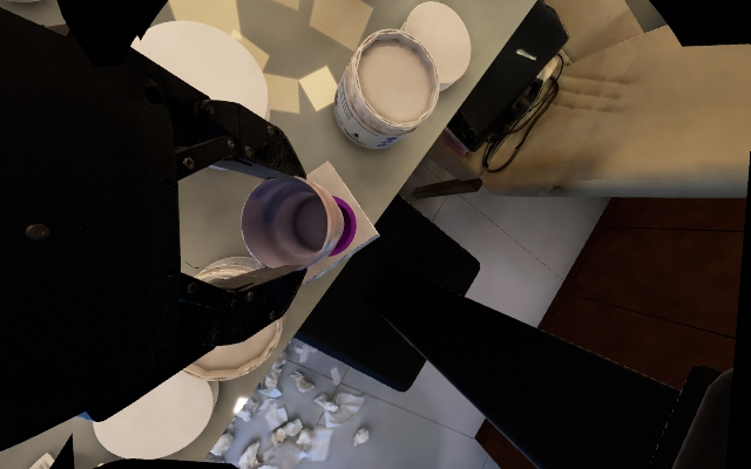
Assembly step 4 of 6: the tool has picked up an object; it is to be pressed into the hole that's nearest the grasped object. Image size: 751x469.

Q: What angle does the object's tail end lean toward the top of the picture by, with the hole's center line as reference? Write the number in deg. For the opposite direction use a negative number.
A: -8
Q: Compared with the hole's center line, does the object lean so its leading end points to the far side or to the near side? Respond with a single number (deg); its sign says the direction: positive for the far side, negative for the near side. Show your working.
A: If it were straight, the object would be seen about 17° from end-on
It's seen about 23° from end-on
Its tail end leans 23 - 17 = 6° to the far side, so its leading end points to the near side
Answer: -6
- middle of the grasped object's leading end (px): x=318, y=223
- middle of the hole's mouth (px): x=325, y=225
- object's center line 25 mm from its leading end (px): x=305, y=223
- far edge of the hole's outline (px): x=301, y=217
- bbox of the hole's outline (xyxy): [300, 200, 351, 251]
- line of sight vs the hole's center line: 16 deg
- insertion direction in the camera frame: [0.08, 0.06, 1.00]
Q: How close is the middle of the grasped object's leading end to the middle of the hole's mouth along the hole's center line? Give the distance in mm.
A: Hard to tell from this far: about 7 to 34 mm. A closer look would settle it.
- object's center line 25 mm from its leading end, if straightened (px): x=309, y=220
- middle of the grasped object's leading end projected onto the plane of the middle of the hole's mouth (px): x=325, y=225
